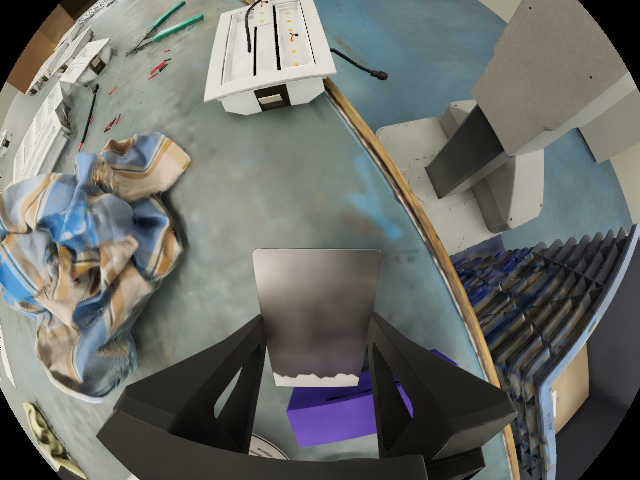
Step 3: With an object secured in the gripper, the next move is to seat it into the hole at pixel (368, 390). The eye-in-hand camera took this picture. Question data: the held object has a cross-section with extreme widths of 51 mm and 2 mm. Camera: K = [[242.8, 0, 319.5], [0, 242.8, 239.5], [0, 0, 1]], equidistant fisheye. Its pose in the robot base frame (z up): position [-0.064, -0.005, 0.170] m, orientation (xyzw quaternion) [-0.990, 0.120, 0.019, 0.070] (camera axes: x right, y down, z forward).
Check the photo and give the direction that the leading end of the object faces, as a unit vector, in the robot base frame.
[-0.24, -0.82, -0.52]

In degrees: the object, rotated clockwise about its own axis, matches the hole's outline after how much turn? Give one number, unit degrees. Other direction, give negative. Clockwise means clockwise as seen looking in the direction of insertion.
-1

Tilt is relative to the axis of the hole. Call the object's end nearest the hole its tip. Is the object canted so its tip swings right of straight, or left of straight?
Left

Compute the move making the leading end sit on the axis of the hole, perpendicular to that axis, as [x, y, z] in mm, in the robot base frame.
[29.8, 0.0, 2.2]

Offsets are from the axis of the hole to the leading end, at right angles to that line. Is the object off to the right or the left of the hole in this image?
The left

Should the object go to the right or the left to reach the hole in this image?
The right

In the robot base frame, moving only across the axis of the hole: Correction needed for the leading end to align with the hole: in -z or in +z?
+z

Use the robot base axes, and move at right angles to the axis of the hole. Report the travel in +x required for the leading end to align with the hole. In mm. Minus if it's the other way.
29.8

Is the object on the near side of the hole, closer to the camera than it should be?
No

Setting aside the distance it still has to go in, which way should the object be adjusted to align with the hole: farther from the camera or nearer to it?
Nearer

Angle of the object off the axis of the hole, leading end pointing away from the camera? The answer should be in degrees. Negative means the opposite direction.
33

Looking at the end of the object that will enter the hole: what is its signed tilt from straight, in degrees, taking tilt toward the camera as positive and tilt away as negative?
-33°

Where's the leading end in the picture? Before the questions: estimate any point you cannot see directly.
(316, 386)

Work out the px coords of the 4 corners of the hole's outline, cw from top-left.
(325, 398), (408, 377), (409, 379), (325, 401)

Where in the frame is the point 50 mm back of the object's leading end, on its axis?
(316, 331)

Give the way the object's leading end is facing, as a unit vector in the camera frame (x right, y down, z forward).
[-0.01, 0.92, 0.40]

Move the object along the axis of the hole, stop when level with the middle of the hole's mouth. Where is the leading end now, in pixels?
(320, 398)
